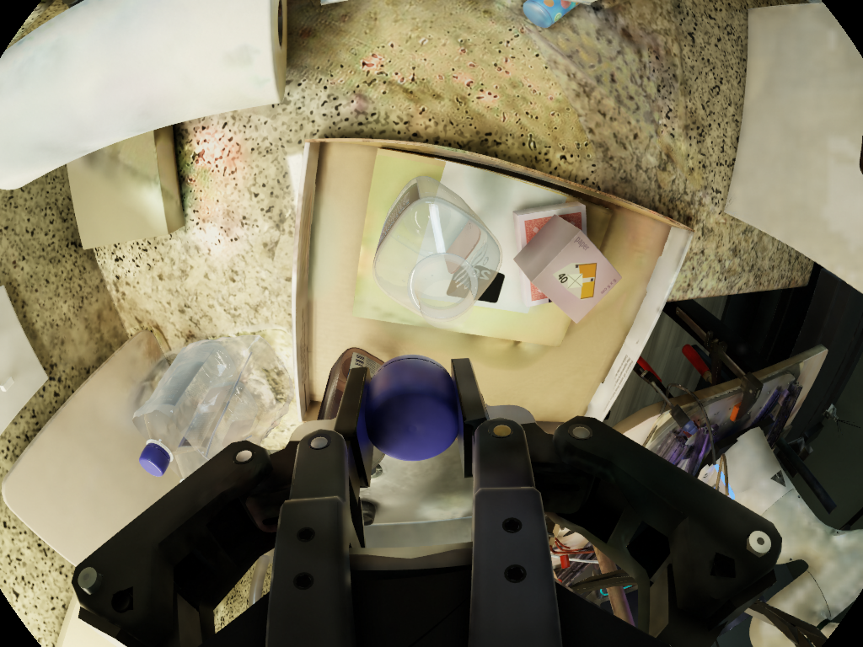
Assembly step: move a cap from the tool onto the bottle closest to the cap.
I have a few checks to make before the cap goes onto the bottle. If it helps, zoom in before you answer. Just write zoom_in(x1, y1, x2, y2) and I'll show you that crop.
zoom_in(350, 230, 600, 480)
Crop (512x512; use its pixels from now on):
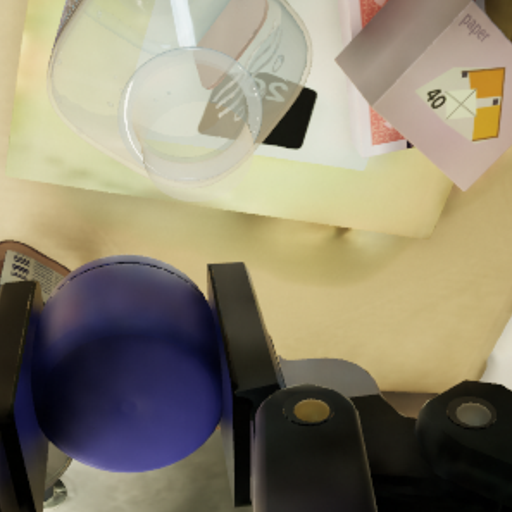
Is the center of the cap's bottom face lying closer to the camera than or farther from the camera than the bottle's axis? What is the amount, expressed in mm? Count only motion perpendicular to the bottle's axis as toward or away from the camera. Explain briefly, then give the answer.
Leading end at x=126, y=329, bottle at x=198, y=153
Gap along the axis ≈ 37.4 mm
Pushed straight on, it lands at x=124, y=213
Its miss has a component of 51.7 px farther from the camera
Scale that way ≈ 4.17 px/mm
Offset = 51.7 / 4.17 = 12.4 mm
So: 12.4 mm farther
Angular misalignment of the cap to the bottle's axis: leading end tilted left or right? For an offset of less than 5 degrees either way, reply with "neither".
neither
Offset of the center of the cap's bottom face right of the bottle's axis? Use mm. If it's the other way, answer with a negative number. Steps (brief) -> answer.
Leading end at x=126, y=329, bottle at x=198, y=153
Gap along the axis ≈ 37.4 mm
Pushed straight on, it lands at x=124, y=213
Its miss has a component of 80.1 px left
Scale that way ≈ 4.8 px/mm
Offset = 80.1 / 4.8 = 16.7 mm
So: -16.7
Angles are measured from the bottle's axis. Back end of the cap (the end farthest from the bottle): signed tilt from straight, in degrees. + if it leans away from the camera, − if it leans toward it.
-10°
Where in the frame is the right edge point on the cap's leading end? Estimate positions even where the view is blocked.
x=212, y=319
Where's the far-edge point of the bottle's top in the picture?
x=202, y=202
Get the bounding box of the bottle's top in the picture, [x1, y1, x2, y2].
[143, 102, 253, 201]
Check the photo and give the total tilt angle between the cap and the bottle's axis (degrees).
10
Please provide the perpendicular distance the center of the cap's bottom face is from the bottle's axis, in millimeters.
20.8
